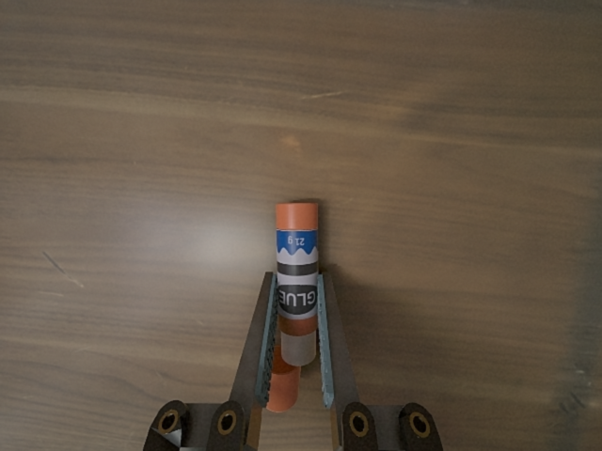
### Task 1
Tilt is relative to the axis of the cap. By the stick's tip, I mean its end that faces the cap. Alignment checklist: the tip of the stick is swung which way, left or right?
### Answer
right

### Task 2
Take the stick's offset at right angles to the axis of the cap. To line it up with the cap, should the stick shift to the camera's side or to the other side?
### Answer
the camera's side

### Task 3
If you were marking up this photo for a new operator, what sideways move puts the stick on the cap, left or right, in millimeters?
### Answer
Left, 11 mm
